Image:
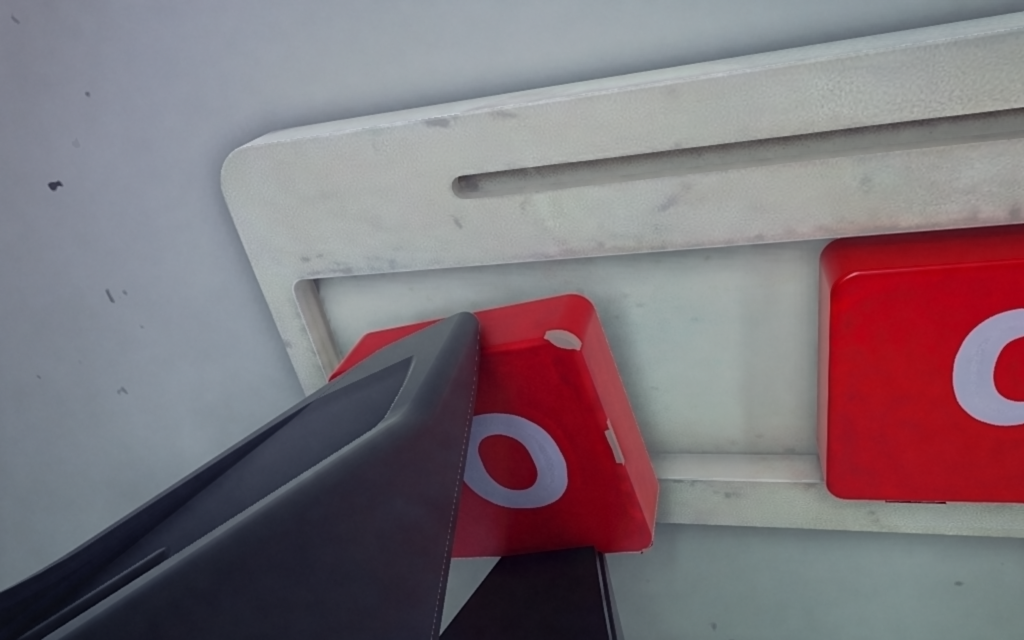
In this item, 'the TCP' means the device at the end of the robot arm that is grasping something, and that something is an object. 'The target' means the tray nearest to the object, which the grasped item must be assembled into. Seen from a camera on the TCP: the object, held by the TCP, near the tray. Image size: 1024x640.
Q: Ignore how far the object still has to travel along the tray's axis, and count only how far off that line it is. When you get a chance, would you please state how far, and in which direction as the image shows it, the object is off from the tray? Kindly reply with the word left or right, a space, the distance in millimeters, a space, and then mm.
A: left 4.0 mm
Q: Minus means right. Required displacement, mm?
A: -4.0 mm
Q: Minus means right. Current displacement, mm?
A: 4.0 mm
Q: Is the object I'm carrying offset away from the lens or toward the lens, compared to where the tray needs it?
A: It's offset away from the lens.
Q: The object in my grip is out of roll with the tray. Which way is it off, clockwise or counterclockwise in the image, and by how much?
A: Counterclockwise, by 9°.
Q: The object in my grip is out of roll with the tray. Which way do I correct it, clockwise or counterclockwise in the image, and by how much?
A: Clockwise, by 9°.
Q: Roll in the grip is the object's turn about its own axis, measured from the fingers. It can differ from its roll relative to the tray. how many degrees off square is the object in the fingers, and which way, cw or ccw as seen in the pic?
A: 6° cw
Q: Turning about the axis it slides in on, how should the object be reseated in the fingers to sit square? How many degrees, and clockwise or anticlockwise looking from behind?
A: 6 degrees anticlockwise
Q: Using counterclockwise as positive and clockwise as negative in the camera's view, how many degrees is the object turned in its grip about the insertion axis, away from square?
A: -6°
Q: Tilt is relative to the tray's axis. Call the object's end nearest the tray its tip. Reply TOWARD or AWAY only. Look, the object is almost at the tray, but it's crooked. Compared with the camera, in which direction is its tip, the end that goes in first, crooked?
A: TOWARD
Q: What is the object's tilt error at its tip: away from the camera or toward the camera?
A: The tip is off by 2° toward the camera.
